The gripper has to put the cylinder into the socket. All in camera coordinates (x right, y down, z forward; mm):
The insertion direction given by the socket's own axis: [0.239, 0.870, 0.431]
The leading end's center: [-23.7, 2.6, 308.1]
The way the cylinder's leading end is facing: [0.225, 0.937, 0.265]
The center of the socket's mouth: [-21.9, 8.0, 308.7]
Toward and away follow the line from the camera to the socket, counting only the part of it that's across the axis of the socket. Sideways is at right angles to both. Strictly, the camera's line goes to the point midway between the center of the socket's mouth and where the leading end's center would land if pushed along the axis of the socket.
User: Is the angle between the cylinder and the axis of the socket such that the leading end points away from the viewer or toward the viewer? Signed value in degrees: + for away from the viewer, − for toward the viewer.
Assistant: -10
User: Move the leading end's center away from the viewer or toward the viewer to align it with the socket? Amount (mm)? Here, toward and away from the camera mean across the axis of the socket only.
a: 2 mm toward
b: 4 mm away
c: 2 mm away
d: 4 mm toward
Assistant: a
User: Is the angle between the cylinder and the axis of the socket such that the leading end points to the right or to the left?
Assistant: Left
